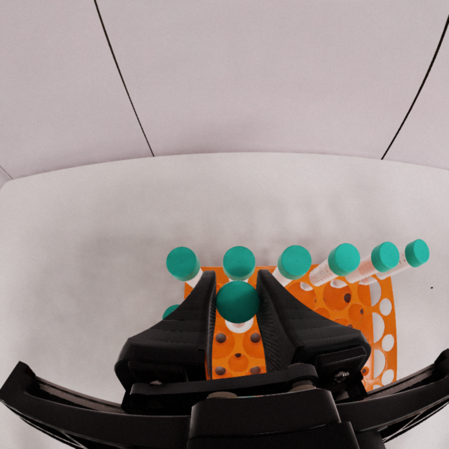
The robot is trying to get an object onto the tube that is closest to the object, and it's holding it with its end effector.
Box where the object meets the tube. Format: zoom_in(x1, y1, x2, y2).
zoom_in(190, 250, 290, 350)
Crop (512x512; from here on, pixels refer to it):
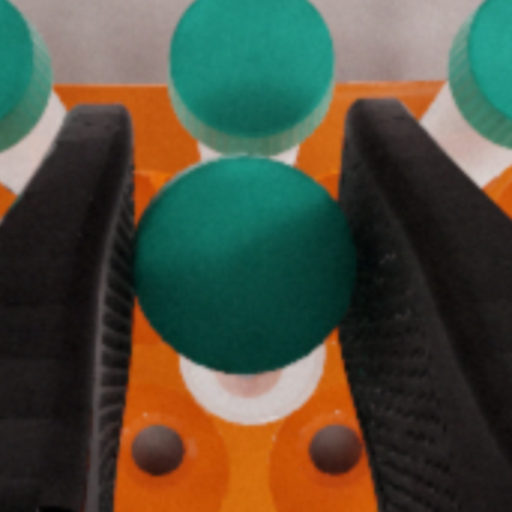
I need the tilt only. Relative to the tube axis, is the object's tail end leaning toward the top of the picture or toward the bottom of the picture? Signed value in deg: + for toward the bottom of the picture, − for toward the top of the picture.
7
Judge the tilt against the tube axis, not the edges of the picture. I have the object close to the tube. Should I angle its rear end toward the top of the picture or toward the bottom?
Top
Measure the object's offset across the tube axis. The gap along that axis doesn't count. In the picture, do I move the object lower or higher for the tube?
Move it lower in the picture.
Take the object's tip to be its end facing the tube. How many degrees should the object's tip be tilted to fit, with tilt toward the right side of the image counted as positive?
3°
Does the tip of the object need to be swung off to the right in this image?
Yes.
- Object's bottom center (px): (239, 262)
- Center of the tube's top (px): (252, 353)
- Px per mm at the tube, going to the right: 8.9
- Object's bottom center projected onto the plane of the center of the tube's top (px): (240, 278)
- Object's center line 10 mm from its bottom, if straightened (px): (239, 252)
